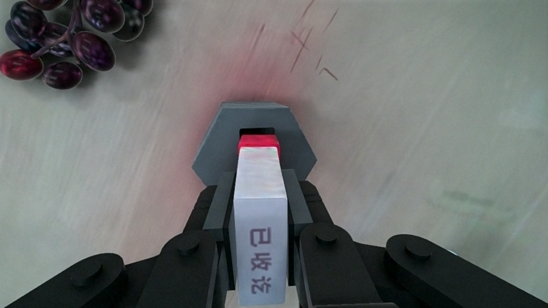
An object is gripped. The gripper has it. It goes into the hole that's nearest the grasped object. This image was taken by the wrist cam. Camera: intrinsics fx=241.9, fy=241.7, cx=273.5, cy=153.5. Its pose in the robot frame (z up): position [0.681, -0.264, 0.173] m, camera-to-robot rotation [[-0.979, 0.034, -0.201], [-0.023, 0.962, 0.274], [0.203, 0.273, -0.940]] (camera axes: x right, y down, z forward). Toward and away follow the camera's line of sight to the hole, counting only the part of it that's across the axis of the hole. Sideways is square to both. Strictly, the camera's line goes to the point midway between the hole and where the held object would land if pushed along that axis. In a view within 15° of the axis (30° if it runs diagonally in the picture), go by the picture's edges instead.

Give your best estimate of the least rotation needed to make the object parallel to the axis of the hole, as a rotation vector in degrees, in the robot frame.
[0, -8, 0]
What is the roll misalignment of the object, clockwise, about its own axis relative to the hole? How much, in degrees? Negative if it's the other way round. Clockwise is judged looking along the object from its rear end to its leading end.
+1
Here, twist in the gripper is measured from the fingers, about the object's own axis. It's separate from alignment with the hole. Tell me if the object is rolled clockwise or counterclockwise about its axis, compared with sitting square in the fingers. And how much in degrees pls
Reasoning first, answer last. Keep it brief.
Across its leading end, its midline runs from (242, 170) to (275, 170)
Square in the fingers, that would run from (242, 171) to (275, 169)
So it's rolled about 2° clockwise
Final answer: clockwise, 2 degrees
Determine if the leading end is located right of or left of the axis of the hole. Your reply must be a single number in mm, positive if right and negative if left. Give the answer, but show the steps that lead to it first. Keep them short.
Leading end at (259, 170), hole at (257, 163)
Gap along the axis ≈ 5.0 mm
Pushed straight in, it lands at (257, 167)
Its miss has a component of 1.5 px left
Scale that way ≈ 1.86 px/mm
Offset = 1.5 / 1.86 = 0.8 mm
Final answer: -0.8
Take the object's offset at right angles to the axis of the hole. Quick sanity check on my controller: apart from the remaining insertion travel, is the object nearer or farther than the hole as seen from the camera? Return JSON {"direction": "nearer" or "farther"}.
{"direction": "farther"}
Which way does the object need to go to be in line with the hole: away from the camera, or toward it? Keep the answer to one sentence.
It needs to go toward the camera.
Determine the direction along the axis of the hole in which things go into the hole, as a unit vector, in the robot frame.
[0.00, 0.00, -1.00]
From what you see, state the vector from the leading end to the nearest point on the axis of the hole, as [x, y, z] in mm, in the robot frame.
[0.0, -2.0, 0.0]
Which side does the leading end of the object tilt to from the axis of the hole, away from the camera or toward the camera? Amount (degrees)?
away, 3 degrees
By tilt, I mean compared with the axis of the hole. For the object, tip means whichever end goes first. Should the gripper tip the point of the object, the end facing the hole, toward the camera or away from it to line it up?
Toward the camera
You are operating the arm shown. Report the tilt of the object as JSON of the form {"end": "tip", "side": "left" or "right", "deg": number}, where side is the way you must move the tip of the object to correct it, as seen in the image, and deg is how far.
{"end": "tip", "side": "left", "deg": 7}
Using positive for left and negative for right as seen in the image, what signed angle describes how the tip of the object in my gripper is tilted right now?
-7°
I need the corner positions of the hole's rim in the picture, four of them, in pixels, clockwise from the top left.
(239, 128), (274, 127), (274, 195), (241, 198)
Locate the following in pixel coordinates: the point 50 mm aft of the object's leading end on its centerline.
(260, 223)
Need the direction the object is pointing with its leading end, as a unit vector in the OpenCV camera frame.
[-0.07, -0.27, 0.96]
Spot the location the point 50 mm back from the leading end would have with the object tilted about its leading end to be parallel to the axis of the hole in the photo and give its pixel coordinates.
(281, 222)
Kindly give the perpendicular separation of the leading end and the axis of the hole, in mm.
2.0 mm
